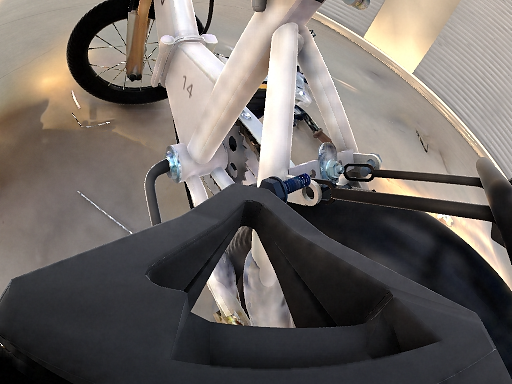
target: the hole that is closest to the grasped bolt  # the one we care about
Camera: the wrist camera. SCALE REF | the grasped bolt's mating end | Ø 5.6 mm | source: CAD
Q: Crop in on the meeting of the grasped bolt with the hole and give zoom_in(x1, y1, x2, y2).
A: zoom_in(250, 130, 350, 230)
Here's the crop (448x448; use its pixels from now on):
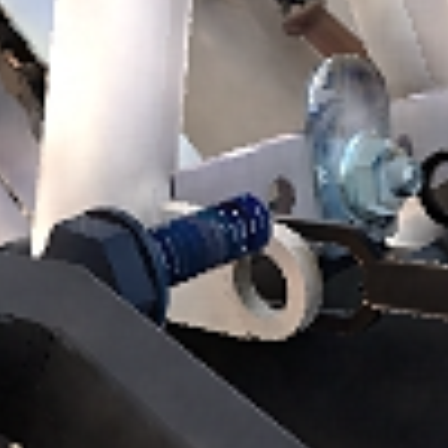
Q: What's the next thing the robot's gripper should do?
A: Move the grasped bolt 6 mm down in the image and 7 mm away from the camera. Then push it straight in.
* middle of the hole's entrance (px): [260, 285]
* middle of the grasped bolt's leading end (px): [248, 223]
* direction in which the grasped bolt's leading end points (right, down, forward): [0.77, -0.28, 0.57]
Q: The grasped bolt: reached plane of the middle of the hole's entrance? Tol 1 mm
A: no
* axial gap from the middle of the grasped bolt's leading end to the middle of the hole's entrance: 5 mm
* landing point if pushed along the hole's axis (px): [282, 210]
